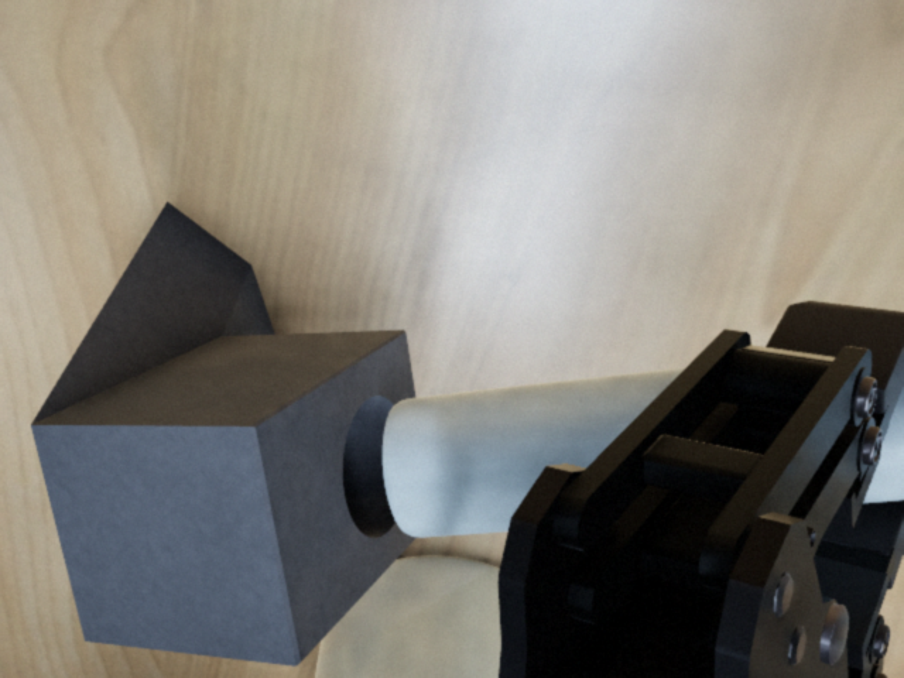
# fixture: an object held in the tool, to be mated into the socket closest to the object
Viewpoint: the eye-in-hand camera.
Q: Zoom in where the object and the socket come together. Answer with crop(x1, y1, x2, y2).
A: crop(300, 190, 760, 650)
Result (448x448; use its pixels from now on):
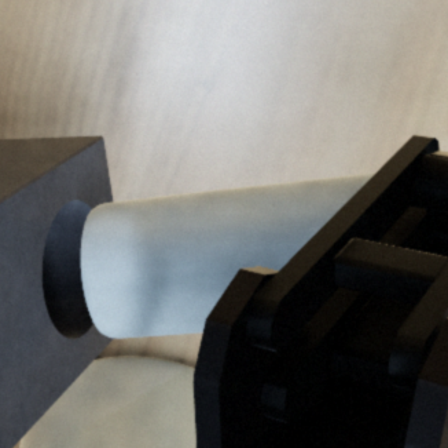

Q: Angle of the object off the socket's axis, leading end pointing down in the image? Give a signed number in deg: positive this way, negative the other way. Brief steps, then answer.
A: Leading end at (101, 271)
20 mm back along its center line: (208, 261)
If it were straight, that would be at (204, 273)
The difference has a component of 12.9 px up in the image
At about 5.79 px/mm, that's 12.9 / 5.79 = 2.2 mm
Its tail end leans asin(2.2 / 20) = 6° that way, so its leading end points down in the image
=> 6

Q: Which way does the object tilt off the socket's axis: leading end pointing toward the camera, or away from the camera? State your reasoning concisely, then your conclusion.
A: If it were straight, the object would be seen about 63° from end-on
It's seen about 70° from end-on
Its tail end leans 70 - 63 = 7° away from the camera, so its leading end points toward the camera
=> Toward

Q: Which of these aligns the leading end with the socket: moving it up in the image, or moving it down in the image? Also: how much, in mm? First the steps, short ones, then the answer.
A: Leading end at (101, 271), socket at (76, 269)
Gap along the axis ≈ 9.7 mm
Pushed straight in, it lands at (55, 270)
Its miss has a component of 1.5 px down in the image
Scale that way ≈ 5.34 px/mm
Offset = 1.5 / 5.34 = 0.3 mm
=> Up, 0.3 mm

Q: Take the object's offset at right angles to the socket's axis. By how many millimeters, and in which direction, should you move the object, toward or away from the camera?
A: 8.4 mm away from the camera

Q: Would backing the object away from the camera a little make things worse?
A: No

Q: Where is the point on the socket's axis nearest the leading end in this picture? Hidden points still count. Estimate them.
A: (121, 270)
